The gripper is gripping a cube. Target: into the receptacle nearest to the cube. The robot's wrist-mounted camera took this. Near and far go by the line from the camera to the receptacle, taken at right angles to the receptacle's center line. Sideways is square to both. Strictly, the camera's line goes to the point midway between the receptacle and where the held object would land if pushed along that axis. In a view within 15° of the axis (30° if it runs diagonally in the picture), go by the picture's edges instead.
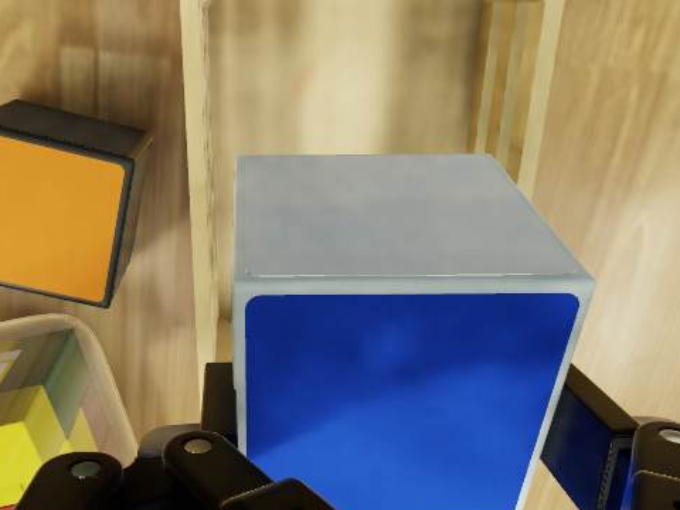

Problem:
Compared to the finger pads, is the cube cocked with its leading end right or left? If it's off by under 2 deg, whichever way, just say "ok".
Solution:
ok
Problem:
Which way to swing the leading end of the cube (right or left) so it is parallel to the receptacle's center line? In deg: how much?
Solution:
left, 4 deg
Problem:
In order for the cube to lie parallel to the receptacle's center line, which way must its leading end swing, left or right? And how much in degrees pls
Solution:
left, 4 deg
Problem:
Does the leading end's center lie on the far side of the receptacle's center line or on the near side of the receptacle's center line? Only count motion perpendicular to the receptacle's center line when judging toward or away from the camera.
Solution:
far side
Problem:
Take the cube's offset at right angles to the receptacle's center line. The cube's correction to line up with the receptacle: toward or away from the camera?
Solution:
Toward
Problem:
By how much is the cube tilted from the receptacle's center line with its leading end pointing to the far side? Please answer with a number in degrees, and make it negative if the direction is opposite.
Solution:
-8
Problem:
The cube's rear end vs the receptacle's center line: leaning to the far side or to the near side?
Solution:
far side
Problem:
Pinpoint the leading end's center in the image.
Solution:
[352, 265]
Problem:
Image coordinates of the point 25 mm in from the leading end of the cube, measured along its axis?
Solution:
[364, 309]
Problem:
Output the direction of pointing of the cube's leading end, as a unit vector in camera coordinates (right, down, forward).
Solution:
[0.00, -0.57, 0.82]
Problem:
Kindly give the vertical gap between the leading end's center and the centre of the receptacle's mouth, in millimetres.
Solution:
19.5 mm
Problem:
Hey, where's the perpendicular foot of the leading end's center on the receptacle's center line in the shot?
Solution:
[370, 228]
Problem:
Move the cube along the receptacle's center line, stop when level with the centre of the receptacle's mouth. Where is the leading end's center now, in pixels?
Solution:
[344, 245]
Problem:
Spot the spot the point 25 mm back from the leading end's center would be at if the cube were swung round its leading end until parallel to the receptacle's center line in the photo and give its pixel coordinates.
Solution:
[366, 296]
